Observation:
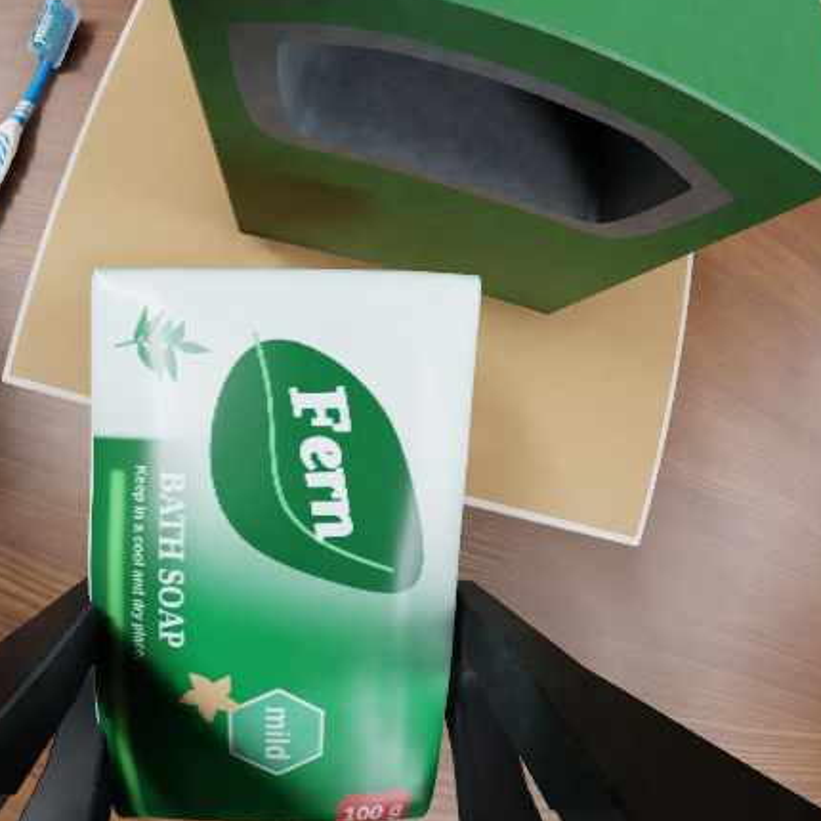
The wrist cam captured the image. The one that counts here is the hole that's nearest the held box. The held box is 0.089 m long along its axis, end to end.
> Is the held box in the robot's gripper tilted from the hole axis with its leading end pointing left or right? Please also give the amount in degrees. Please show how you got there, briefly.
Leading end at (288, 275)
50 mm back along its center line: (282, 597)
If it were straight, that would be at (211, 589)
The difference has a component of 70.2 px right
At about 6.4 px/mm, that's 70.2 / 6.4 = 11.0 mm
Its back end leans asin(11.0 / 50) = 13° that way, so its leading end points left
So: 13 degrees left
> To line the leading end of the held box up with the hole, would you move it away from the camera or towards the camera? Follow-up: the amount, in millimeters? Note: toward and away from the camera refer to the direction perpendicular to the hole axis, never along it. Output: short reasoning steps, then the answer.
Leading end at (288, 275), hole at (482, 140)
Gap along the axis ≈ 21.2 mm
Pushed straight in, it lands at (320, 154)
Its miss has a component of 51.6 px away from the camera
Scale that way ≈ 3.04 px/mm
Offset = 51.6 / 3.04 = 17.0 mm
So: 17.0 mm towards
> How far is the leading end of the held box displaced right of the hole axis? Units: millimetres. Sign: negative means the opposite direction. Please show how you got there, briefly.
Leading end at (288, 275), hole at (482, 140)
Gap along the axis ≈ 21.2 mm
Pushed straight in, it lands at (320, 154)
Its miss has a component of 155.2 px left
Scale that way ≈ 6.81 px/mm
Offset = 155.2 / 6.81 = 22.8 mm
So: -22.8
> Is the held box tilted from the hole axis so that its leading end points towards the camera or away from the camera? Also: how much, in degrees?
2 degrees towards
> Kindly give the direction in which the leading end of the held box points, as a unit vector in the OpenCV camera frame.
[0.02, -1.00, -0.03]
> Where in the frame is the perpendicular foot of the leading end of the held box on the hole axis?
(456, 284)
